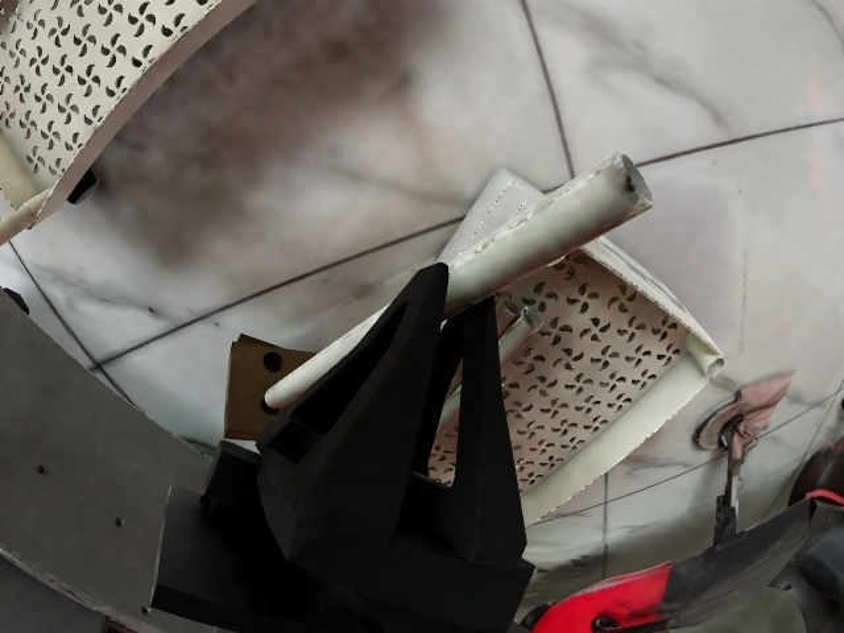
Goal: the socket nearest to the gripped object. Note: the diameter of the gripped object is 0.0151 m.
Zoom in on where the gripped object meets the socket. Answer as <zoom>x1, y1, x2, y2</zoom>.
<zoom>190, 310, 330, 450</zoom>
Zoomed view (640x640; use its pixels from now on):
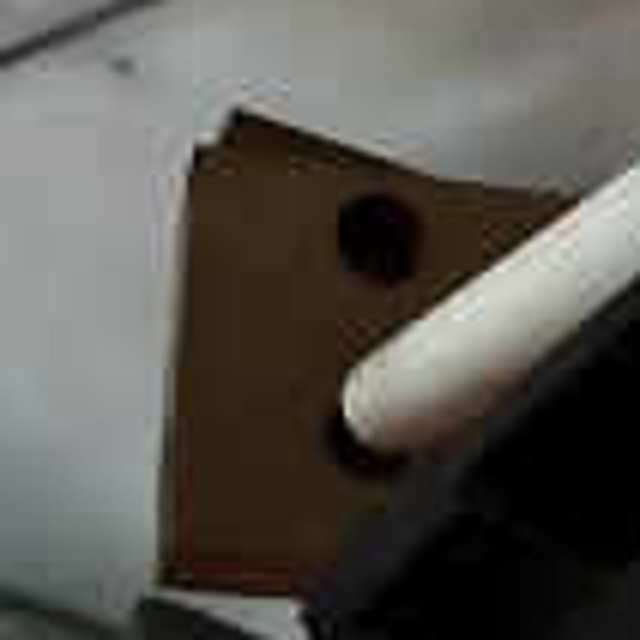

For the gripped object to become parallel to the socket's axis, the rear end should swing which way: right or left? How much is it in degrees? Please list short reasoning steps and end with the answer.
Leading end at (389, 403)
50 mm back along its center line: (496, 337)
If it were straight, that would be at (459, 292)
The difference has a component of 43.9 px right
At about 7.57 px/mm, that's 43.9 / 7.57 = 5.8 mm
Its rear end leans asin(5.8 / 50) = 7° that way, so its leading end points left
Answer: 7 degrees left

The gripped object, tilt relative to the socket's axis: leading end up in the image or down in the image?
up

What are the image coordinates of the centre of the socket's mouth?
(375, 432)

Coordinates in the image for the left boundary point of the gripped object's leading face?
(342, 391)

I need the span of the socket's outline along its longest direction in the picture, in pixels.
102

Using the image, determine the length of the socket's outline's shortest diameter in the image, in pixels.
93

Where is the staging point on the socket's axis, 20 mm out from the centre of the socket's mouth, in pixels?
(398, 396)

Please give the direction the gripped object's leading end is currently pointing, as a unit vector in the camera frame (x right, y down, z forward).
[-0.59, 0.34, 0.73]

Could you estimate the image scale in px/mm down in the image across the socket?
5.9

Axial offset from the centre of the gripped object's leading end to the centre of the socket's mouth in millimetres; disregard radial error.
Unclear from this far: roughly 0 to 28 mm. A closer look would help.

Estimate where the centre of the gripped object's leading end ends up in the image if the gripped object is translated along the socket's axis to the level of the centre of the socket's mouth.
(372, 431)

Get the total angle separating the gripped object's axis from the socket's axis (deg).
9
